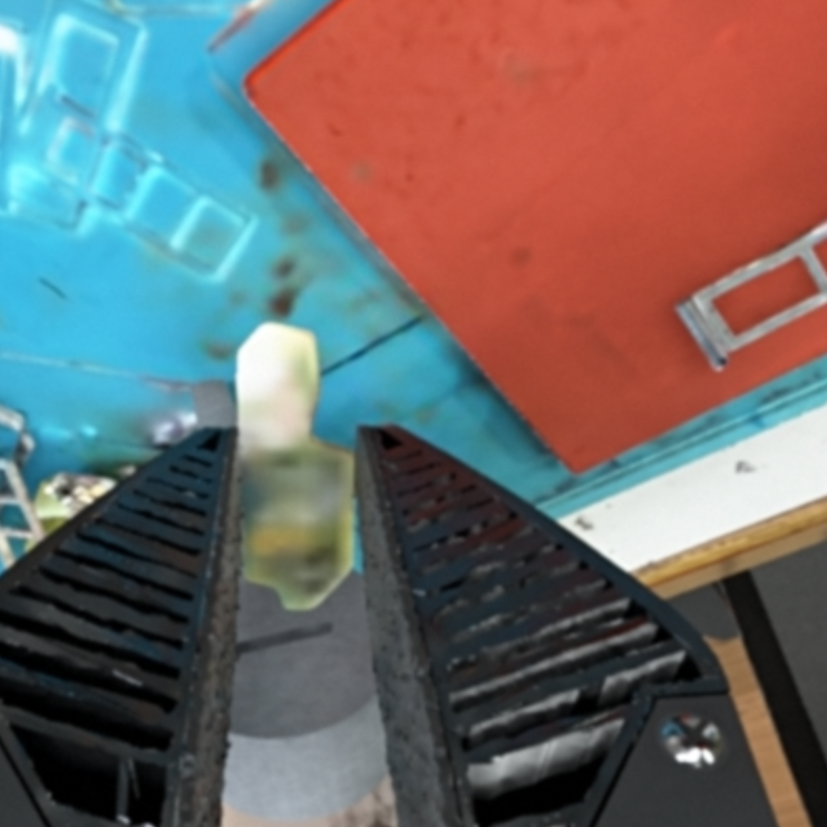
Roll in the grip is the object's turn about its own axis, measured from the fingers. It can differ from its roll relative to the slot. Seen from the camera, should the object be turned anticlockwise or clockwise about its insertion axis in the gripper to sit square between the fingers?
Clockwise
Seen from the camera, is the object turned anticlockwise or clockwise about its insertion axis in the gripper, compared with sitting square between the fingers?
Anticlockwise
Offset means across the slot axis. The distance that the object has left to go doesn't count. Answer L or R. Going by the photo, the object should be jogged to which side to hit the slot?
L
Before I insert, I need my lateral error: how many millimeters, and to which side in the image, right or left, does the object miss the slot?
4.4 mm, right
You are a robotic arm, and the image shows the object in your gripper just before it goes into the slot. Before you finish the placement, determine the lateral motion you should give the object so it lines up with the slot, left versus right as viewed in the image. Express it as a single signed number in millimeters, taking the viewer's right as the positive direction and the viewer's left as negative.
-4.4 mm
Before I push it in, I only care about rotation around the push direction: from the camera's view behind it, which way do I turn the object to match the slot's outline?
Counterclockwise
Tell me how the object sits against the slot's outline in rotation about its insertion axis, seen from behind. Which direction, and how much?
Clockwise, 8 degrees
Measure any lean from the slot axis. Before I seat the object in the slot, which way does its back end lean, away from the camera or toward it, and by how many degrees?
Away from the camera, by 6 degrees.
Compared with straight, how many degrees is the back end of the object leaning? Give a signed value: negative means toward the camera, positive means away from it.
+6°
